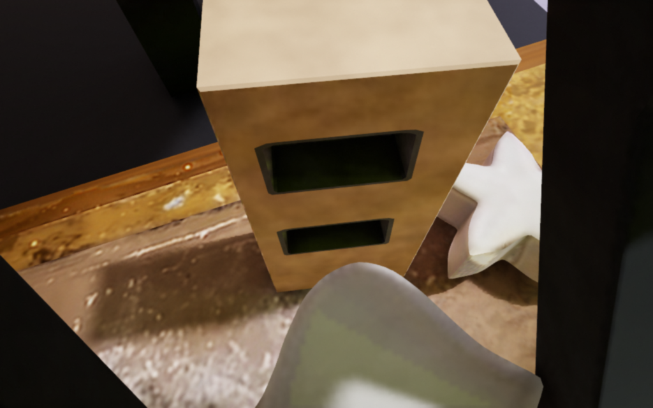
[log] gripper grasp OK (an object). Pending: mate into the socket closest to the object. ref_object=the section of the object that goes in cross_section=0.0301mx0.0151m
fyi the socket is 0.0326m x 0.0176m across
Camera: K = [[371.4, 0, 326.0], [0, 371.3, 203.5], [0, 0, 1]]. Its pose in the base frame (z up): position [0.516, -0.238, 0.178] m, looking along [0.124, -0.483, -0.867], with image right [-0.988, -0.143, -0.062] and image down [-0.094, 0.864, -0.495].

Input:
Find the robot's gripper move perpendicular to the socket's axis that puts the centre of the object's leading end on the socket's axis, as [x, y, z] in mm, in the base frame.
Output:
[0.0, 0.0, -1.6]
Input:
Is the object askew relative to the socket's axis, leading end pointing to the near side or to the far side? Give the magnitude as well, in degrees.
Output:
0 degrees
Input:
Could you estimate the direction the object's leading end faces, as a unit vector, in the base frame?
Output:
[0.25, -0.97, 0.00]
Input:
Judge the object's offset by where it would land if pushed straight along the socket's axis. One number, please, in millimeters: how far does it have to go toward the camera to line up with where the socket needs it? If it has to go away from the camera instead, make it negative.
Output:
-1.6 mm
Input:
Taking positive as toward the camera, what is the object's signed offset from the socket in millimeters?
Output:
+1.6 mm
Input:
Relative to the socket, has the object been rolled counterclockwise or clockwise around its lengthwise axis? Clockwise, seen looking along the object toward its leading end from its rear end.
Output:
Counterclockwise
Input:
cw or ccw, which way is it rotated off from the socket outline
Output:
ccw
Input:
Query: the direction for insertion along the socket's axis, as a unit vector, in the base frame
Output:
[0.26, -0.96, 0.00]
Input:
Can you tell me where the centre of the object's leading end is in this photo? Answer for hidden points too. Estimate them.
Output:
(361, 273)
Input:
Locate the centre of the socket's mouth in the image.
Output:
(341, 164)
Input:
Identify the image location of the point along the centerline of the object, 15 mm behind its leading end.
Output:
(375, 360)
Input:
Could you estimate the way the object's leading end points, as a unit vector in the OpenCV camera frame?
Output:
[-0.11, -0.86, 0.50]
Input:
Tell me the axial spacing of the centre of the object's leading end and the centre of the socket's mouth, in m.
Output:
0.0261 m
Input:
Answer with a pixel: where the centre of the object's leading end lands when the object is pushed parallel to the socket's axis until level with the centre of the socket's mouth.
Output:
(340, 160)
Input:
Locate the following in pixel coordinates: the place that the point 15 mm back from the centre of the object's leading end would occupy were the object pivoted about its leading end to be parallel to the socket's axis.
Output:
(376, 360)
